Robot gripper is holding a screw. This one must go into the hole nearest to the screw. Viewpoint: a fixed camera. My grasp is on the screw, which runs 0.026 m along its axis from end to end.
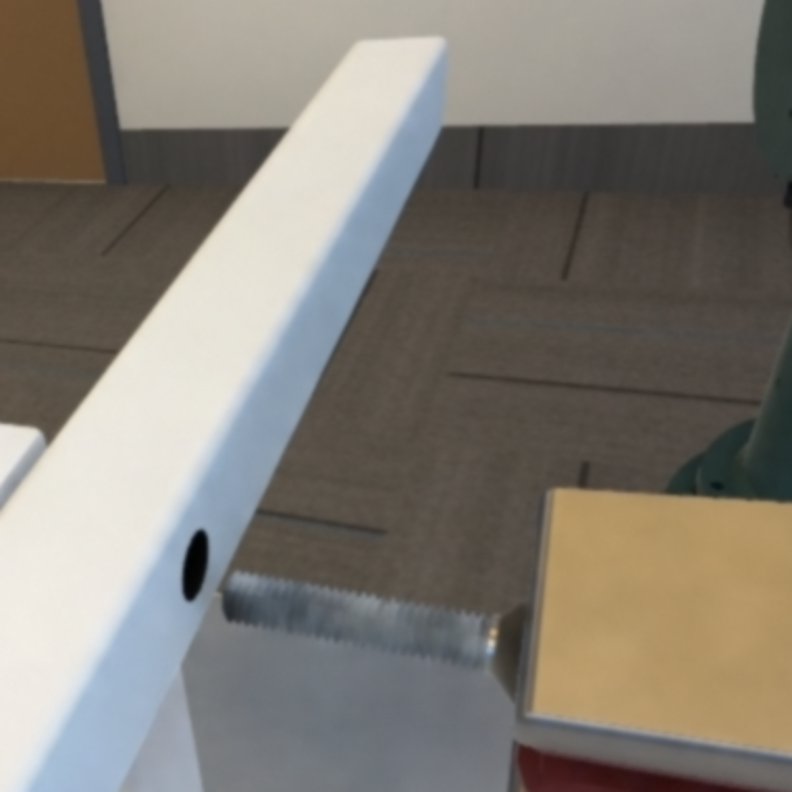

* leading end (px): [228, 595]
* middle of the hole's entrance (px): [195, 565]
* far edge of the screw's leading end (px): [235, 596]
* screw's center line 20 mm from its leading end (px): [464, 639]
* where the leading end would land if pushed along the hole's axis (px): [207, 591]
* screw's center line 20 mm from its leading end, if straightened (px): [464, 639]
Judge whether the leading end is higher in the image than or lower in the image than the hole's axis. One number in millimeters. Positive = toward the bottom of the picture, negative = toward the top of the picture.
2.1
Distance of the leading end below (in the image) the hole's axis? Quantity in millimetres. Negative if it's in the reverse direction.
2.1
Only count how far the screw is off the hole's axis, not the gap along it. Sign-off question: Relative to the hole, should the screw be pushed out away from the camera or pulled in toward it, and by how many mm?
In toward the camera, 4.7 mm
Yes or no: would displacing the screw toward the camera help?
Yes
